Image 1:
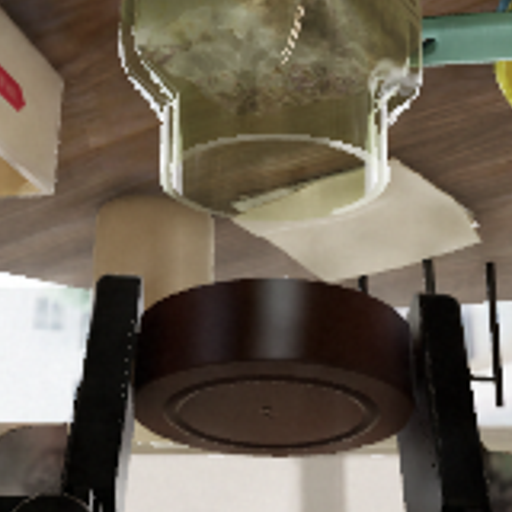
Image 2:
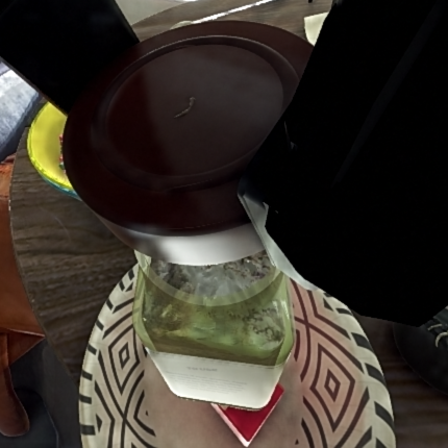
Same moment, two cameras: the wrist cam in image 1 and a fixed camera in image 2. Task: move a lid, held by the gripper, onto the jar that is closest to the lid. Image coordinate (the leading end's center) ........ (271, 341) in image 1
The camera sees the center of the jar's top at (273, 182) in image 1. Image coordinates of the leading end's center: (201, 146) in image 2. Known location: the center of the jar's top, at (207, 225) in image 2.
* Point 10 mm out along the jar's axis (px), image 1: (273, 238)
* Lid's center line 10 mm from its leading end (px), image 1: (270, 400)
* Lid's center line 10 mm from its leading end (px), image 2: (191, 110)
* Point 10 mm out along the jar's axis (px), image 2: (205, 201)
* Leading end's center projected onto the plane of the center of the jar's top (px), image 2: (208, 226)
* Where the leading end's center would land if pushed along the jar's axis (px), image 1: (272, 182)
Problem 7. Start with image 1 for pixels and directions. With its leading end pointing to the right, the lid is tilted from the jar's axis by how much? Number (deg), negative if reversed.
0.5
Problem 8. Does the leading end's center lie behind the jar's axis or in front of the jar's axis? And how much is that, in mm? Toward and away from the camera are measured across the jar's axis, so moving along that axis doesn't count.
In front, 0.1 mm
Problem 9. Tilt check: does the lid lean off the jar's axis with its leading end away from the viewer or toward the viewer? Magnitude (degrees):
Away, 10.5 degrees
